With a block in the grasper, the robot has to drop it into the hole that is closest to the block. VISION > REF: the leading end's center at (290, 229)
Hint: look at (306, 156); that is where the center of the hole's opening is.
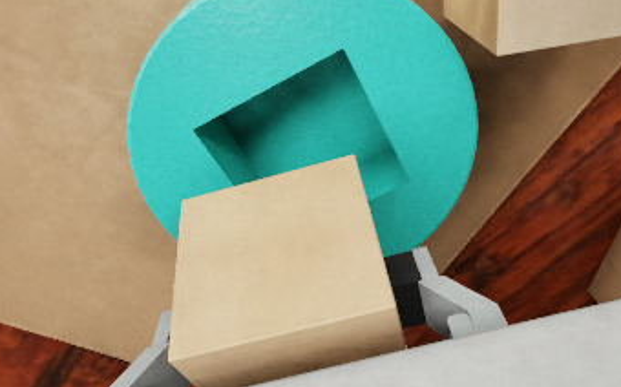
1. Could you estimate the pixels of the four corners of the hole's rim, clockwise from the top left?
(192, 129), (343, 47), (410, 181), (276, 244)
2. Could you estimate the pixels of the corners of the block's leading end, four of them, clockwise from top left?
(181, 199), (354, 152), (380, 254), (240, 290)
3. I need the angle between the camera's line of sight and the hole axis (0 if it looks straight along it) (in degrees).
27°
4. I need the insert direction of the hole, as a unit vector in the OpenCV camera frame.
[-0.06, -0.52, 0.85]
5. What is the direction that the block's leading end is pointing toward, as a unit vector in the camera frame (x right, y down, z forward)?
[-0.13, -0.71, 0.69]
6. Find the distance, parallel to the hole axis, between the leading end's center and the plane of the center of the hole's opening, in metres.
0.0192 m
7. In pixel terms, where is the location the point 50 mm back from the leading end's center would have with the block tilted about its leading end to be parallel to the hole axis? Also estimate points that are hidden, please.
(292, 328)
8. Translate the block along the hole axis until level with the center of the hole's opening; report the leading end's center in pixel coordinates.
(290, 202)
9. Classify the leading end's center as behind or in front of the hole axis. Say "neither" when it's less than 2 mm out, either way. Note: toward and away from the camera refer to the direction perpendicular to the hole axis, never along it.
Behind
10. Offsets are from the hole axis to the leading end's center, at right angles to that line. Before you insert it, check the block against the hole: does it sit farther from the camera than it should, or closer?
Farther
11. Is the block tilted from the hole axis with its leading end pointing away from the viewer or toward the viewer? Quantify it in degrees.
Toward, 15°
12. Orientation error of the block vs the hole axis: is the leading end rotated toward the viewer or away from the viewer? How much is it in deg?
Toward, 15°
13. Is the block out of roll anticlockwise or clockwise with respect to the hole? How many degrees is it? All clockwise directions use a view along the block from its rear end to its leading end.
Clockwise, 13°
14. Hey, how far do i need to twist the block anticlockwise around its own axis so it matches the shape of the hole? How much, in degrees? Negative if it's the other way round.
+13
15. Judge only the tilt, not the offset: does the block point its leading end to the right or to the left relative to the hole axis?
Left
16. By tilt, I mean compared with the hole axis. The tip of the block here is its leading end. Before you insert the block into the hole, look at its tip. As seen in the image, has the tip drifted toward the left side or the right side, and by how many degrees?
The left side, 4 degrees
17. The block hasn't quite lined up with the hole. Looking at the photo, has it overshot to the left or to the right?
It has overshot to the left.
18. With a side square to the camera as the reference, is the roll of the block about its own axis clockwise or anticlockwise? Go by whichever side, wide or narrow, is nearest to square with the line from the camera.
Anticlockwise
